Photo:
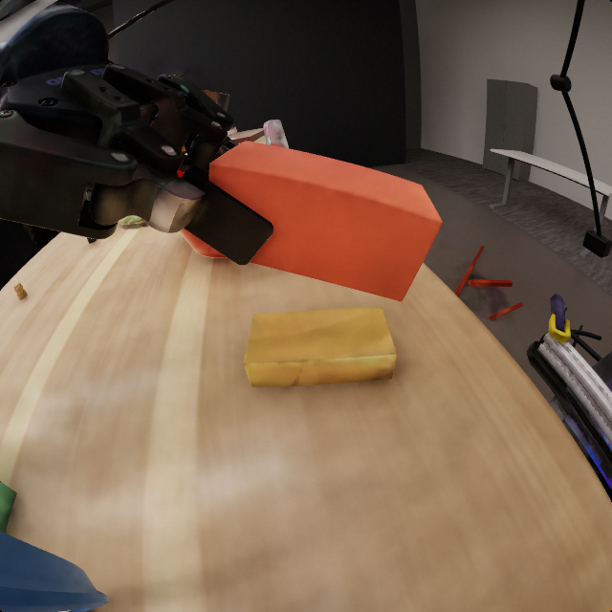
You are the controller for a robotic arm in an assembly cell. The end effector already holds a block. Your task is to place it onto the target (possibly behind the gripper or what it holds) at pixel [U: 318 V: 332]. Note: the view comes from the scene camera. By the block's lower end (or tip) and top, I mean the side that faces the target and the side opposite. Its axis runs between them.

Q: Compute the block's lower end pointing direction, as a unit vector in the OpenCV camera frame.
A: [-0.19, 0.71, 0.68]

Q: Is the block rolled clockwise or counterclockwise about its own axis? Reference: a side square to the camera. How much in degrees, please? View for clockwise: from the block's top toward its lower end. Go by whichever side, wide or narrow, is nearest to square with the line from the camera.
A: clockwise, 1 deg

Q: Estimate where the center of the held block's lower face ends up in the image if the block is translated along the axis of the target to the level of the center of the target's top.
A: [317, 332]

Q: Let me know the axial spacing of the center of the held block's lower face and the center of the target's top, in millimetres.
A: 45 mm

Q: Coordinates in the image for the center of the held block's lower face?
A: [310, 252]

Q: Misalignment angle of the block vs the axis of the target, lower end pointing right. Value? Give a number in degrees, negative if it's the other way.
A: -16

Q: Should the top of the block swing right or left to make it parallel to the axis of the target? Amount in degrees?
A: left, 16 deg

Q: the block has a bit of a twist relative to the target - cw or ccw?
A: cw

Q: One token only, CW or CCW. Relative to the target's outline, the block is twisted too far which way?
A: CW

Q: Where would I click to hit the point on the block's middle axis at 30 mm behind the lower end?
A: [326, 185]

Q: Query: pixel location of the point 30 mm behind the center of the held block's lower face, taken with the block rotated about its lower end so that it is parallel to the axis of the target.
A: [304, 181]

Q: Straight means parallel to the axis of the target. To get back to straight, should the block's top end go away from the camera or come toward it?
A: Away
